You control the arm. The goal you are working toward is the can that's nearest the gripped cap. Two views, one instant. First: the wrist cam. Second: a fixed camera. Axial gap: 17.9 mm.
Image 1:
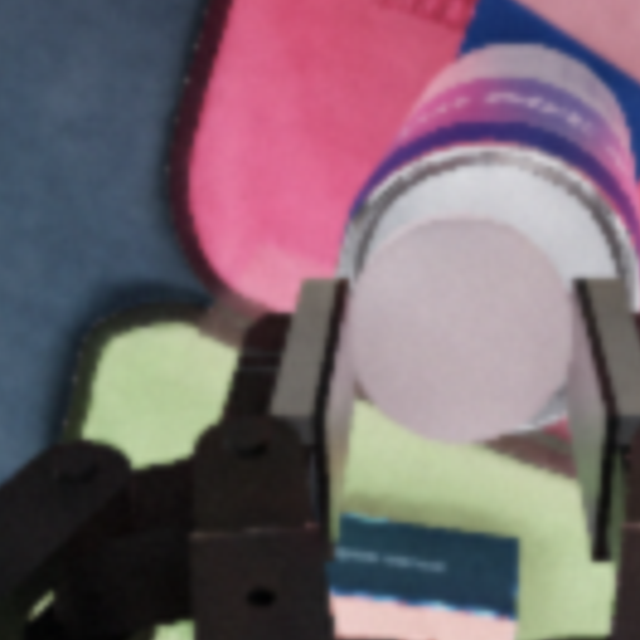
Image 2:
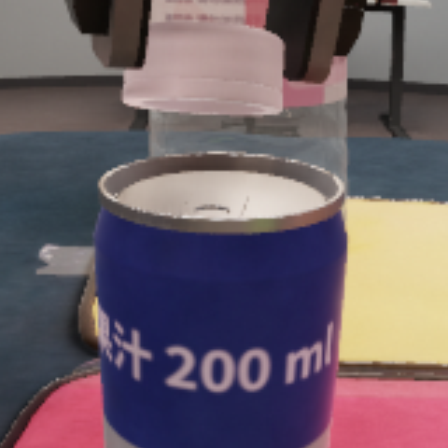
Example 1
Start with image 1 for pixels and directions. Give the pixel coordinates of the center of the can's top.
(488, 291)

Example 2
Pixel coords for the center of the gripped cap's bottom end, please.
(457, 319)

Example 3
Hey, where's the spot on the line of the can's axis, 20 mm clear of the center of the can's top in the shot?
(478, 338)

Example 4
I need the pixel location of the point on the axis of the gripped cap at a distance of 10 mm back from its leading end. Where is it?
(460, 328)

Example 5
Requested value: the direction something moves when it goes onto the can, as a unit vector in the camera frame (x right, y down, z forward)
[0.17, -0.22, 0.96]

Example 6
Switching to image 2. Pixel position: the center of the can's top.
(221, 192)

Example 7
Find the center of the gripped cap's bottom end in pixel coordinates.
(202, 106)

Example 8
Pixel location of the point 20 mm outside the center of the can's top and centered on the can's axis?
(221, 97)

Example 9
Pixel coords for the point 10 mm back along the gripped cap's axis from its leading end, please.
(204, 58)

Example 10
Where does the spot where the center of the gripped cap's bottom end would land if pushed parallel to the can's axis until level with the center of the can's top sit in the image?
(202, 191)

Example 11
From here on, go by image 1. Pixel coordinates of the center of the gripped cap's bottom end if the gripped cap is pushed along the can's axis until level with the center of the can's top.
(468, 278)

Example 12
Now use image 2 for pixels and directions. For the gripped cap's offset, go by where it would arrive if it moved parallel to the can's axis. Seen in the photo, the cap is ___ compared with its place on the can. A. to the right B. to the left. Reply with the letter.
B

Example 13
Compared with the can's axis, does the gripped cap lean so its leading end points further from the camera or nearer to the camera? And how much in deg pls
Nearer, 16 deg

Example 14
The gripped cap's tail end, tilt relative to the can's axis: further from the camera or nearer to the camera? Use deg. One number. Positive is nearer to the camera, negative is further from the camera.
-16

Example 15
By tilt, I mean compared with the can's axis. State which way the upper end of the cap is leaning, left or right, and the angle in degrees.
Right, 3 degrees

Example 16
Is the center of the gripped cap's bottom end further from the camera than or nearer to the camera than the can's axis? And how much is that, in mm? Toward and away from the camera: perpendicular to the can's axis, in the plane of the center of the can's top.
Further, 1 mm

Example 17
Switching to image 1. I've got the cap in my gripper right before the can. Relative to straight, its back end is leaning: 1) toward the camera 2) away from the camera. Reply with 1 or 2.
1
